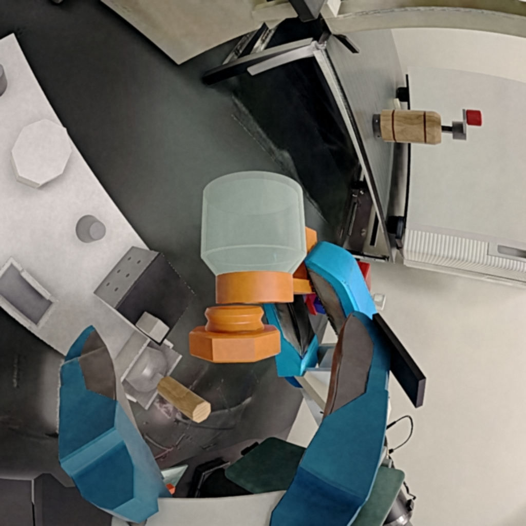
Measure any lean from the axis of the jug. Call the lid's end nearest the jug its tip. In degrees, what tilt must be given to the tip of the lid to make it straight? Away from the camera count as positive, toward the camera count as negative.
+4.0°
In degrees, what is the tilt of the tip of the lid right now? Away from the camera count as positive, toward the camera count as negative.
-4.0°
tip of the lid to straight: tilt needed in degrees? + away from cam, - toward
+4.0°
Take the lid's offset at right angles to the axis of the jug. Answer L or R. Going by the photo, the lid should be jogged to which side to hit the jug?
R
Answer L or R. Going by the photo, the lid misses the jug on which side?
L
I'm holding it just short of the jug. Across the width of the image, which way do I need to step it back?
To the right.
